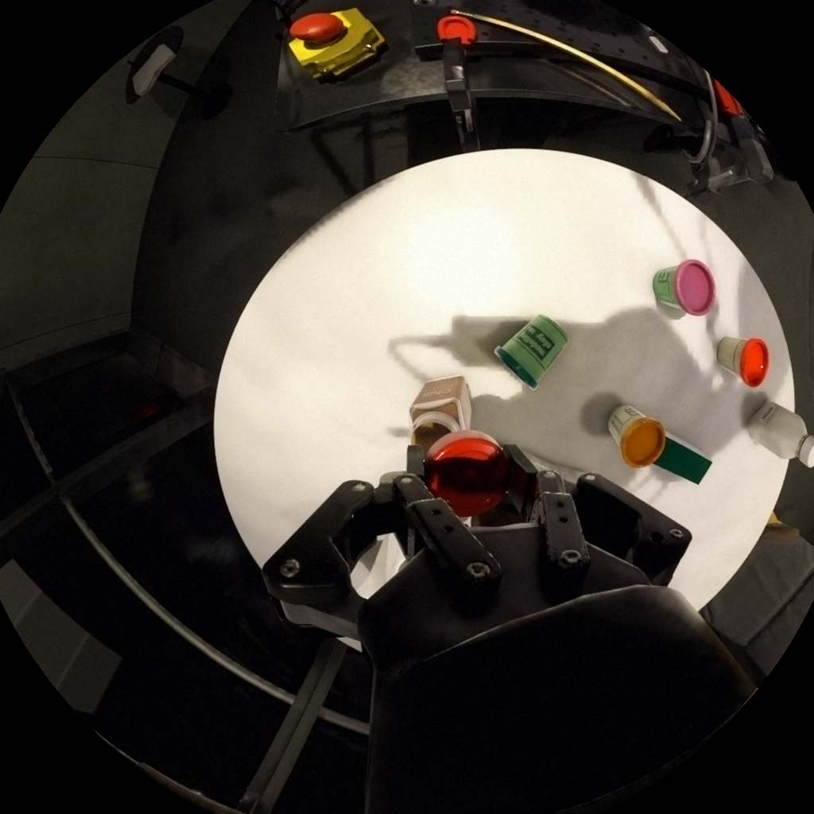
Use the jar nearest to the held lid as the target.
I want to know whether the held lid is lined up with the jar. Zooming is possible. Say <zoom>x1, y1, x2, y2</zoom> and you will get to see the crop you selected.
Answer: <zoom>400, 330, 590, 520</zoom>
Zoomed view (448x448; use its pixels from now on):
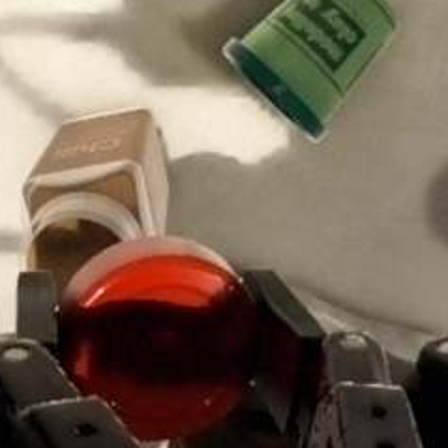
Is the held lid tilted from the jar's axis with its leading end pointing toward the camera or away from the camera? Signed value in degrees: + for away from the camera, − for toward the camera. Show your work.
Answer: Leading end at [151, 327]
10 mm back along its center line: [159, 346]
If it were straight, that would be at [148, 352]
The difference has a component of 7.2 px toward the camera
At about 3.93 px/mm, that's 7.2 / 3.93 = 1.8 mm
Its rear end leans asin(1.8 / 10) = 10° that way, so its leading end points away from the camera
=> 10
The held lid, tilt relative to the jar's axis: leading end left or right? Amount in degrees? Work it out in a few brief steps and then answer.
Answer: Leading end at [151, 327]
10 mm back along its center line: [159, 346]
If it were straight, that would be at [148, 352]
The difference has a component of 9.3 px right
At about 4.64 px/mm, that's 9.3 / 4.64 = 2.0 mm
Its rear end leans asin(2.0 / 10) = 12° that way, so its leading end points left
=> 12° left
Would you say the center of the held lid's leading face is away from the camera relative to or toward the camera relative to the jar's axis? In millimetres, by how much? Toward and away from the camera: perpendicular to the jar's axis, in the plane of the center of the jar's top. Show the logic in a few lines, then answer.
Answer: Leading end at [151, 327], jar at [78, 267]
Gap along the axis ≈ 55.6 mm
Pushed straight on, it lands at [163, 229]
Its miss has a component of 56.3 px toward the camera
Scale that way ≈ 3.01 px/mm
Offset = 56.3 / 3.01 = 18.7 mm
=> 18.7 mm toward
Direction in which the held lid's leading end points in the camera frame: [0.00, -0.21, 0.98]
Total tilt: 16°
